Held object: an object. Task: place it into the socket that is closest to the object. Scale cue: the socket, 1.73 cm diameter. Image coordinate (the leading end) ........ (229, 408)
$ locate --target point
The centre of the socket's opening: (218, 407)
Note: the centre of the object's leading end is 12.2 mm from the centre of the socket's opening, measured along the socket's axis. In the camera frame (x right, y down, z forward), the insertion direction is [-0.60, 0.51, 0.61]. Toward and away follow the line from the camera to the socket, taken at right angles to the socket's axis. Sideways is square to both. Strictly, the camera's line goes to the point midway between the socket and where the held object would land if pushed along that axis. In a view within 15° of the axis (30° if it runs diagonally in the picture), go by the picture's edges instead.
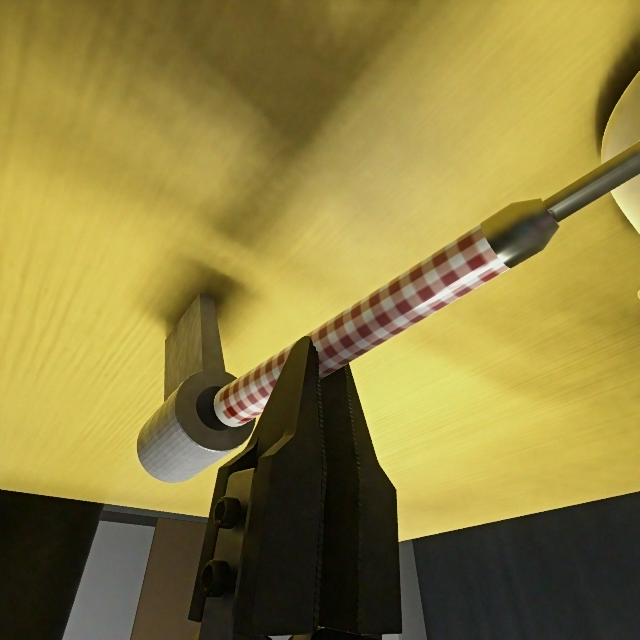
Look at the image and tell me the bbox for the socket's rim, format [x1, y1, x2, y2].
[196, 386, 239, 430]

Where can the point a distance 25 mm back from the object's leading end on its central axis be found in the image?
(272, 381)

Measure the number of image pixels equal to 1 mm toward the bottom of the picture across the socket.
2.7

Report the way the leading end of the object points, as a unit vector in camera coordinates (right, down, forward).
[-0.66, 0.46, 0.59]

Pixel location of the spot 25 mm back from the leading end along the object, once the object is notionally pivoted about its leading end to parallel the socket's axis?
(267, 377)

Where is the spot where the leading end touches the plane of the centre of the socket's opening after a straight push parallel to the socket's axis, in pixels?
(214, 420)

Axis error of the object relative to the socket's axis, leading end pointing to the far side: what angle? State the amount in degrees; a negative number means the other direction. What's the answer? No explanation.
-1

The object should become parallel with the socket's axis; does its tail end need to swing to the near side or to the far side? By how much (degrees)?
1 deg to the near side

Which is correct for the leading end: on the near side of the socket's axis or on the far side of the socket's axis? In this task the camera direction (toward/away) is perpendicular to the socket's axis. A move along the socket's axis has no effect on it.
near side

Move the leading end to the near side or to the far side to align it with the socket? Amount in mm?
4.6 mm to the far side

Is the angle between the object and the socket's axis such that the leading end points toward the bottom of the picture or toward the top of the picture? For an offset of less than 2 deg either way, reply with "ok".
up

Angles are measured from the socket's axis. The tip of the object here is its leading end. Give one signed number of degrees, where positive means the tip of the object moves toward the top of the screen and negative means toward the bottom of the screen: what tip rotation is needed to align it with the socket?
-5

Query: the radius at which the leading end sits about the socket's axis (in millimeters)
5.3
